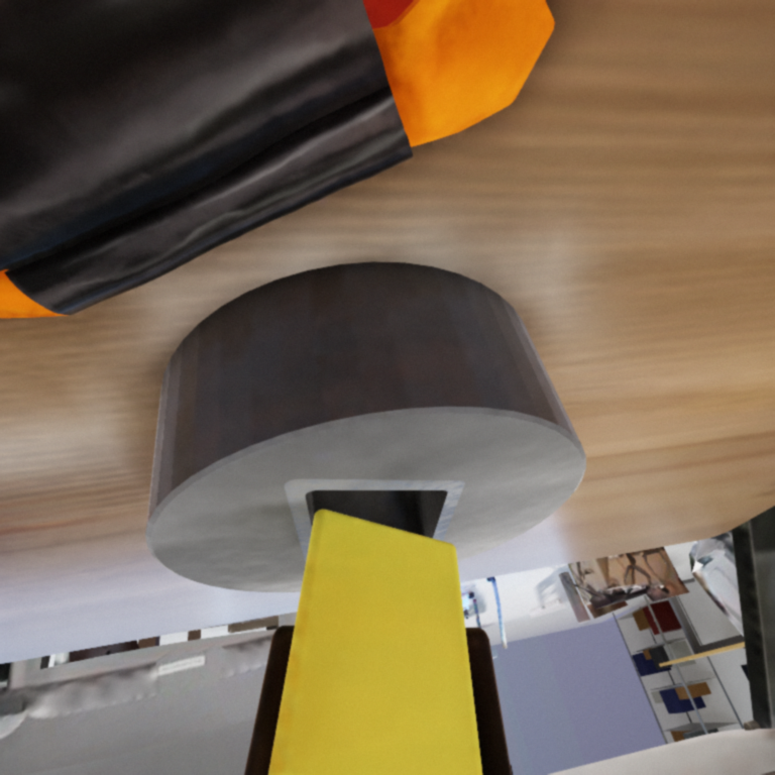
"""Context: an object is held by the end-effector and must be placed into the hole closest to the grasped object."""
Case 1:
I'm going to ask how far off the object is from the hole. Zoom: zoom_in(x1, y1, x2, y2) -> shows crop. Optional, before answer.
zoom_in(220, 315, 680, 775)
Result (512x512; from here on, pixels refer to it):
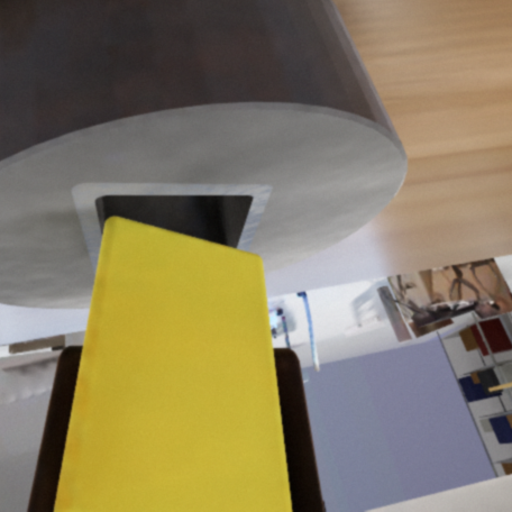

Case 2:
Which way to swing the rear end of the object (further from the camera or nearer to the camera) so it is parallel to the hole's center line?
Further

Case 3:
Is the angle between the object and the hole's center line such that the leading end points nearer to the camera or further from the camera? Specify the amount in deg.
20.3 degrees further

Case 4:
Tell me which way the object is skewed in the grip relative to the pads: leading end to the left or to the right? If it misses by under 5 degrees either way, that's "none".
none

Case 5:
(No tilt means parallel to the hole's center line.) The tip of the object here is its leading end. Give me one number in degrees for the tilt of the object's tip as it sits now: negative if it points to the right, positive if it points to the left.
-9.9°

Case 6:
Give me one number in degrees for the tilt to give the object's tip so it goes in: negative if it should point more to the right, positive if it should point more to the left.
+9.9°

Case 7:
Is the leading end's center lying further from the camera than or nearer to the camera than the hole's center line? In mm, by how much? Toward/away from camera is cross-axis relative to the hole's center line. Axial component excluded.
0.2 mm nearer

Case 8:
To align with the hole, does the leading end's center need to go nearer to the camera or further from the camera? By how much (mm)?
0.2 mm further

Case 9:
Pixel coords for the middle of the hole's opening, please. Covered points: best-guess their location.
(176, 238)

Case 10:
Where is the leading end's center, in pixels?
(185, 302)

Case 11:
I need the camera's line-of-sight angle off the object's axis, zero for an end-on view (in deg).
57.1

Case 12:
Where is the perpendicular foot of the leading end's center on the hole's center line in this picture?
(187, 302)
